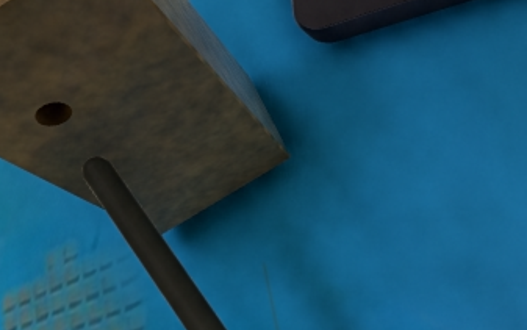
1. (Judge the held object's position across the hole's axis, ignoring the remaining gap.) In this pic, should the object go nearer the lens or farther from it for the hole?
Nearer

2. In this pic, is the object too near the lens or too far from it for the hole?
Too far

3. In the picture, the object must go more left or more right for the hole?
More left

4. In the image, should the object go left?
Yes

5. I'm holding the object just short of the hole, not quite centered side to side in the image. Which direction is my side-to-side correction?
Leftward.

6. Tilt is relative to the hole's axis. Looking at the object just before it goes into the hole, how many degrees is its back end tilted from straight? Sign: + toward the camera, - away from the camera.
-8.7°

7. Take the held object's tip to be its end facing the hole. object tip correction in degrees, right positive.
13.7

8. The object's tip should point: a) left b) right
b
